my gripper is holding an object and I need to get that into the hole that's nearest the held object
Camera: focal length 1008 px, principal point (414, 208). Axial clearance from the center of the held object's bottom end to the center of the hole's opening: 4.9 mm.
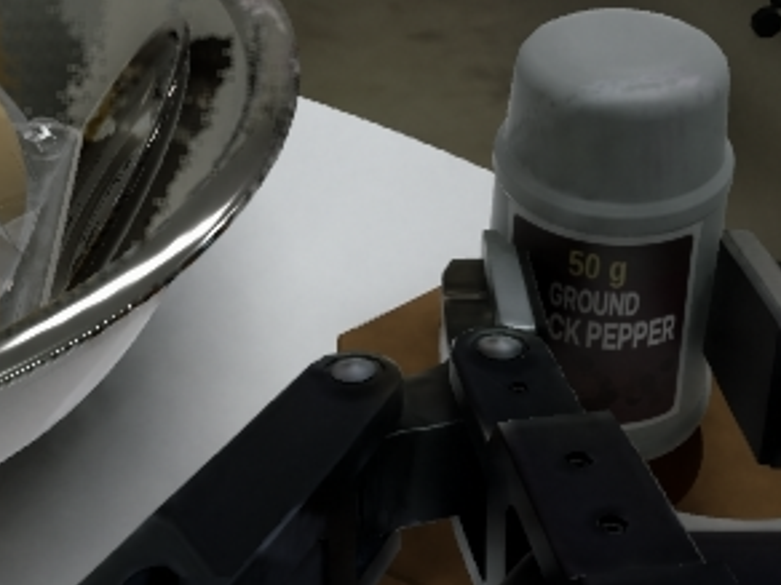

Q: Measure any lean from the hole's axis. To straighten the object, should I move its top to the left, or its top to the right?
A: Top to the right
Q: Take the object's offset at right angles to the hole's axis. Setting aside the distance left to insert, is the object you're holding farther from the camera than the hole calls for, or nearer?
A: Farther
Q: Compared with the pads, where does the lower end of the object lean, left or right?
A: right
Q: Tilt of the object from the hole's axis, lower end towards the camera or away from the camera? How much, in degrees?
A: 1 deg towards
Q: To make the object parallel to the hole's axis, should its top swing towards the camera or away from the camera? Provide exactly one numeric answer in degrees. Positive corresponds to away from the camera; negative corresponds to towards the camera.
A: -1
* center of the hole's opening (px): (580, 421)
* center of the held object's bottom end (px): (588, 376)
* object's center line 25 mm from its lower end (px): (599, 275)
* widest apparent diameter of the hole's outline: 249 px
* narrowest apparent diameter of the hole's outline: 188 px
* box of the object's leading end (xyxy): [471, 299, 708, 470]
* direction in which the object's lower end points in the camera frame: [0.03, 0.81, 0.59]
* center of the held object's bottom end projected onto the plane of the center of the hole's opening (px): (584, 393)
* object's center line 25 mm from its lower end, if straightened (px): (614, 281)
